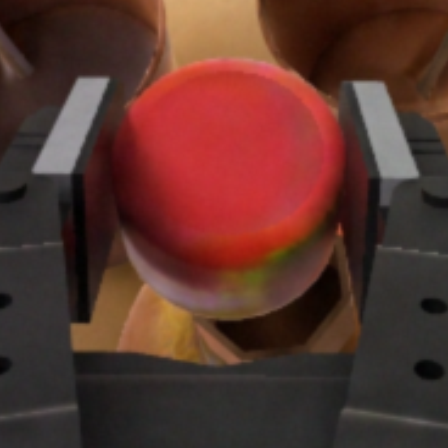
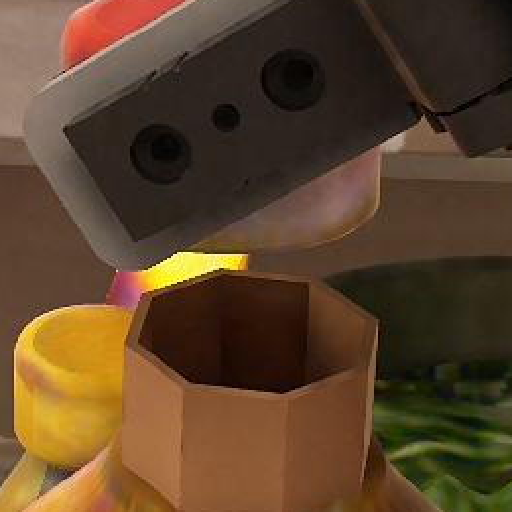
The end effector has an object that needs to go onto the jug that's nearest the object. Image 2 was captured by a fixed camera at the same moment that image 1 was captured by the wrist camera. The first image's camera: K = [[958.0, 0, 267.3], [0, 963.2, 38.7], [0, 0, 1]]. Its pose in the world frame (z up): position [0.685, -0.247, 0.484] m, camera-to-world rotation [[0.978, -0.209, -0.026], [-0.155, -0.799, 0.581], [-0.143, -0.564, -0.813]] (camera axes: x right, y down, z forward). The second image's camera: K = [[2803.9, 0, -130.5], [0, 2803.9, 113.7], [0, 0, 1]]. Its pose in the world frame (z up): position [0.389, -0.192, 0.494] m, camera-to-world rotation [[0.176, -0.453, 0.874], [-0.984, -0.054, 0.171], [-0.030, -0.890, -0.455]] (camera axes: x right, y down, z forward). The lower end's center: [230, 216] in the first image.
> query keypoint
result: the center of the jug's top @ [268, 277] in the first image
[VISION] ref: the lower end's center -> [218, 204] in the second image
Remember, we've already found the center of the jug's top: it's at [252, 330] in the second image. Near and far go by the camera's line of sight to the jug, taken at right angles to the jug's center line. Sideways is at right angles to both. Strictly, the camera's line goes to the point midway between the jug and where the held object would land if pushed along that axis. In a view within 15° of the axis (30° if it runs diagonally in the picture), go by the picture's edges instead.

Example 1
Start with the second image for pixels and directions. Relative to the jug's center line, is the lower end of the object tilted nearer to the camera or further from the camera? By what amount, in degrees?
nearer, 10°

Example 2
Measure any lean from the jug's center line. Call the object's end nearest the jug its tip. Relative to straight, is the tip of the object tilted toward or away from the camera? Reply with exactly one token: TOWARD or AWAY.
TOWARD
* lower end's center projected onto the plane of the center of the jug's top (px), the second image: [213, 342]
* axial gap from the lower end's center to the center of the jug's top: 1.83 cm
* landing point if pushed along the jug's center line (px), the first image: [247, 258]
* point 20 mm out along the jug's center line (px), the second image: [258, 179]
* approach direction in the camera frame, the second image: [0.03, 0.89, 0.46]
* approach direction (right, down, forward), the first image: [0.14, 0.56, 0.81]
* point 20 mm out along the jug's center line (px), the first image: [251, 232]
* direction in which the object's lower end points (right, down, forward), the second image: [0.02, 0.96, 0.29]

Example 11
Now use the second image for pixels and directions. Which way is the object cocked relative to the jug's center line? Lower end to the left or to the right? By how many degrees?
right, 1°

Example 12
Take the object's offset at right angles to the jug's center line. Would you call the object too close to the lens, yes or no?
Yes

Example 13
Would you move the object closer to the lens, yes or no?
No
